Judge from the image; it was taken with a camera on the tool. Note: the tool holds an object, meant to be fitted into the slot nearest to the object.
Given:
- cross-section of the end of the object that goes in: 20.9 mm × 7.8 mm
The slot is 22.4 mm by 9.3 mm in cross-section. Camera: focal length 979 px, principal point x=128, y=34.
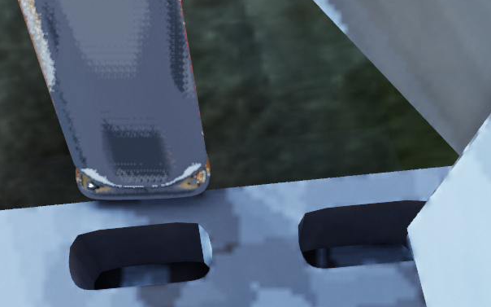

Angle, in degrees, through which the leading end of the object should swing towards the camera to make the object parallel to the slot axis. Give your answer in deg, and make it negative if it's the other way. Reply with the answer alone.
0

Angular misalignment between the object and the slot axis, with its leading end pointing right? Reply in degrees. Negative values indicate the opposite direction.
-1

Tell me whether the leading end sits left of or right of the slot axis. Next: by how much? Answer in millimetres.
right, 5 mm

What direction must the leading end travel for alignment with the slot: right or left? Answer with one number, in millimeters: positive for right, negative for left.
-5

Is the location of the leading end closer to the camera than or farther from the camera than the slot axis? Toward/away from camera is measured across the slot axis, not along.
farther
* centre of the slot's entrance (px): x=139, y=255
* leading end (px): x=145, y=178

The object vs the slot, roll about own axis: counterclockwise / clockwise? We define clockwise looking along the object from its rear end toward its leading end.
clockwise

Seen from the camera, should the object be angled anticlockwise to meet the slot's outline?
Yes
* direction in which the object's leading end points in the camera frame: [0.09, 0.43, 0.90]
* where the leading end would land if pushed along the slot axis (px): x=146, y=181
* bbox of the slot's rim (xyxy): [68, 222, 211, 289]
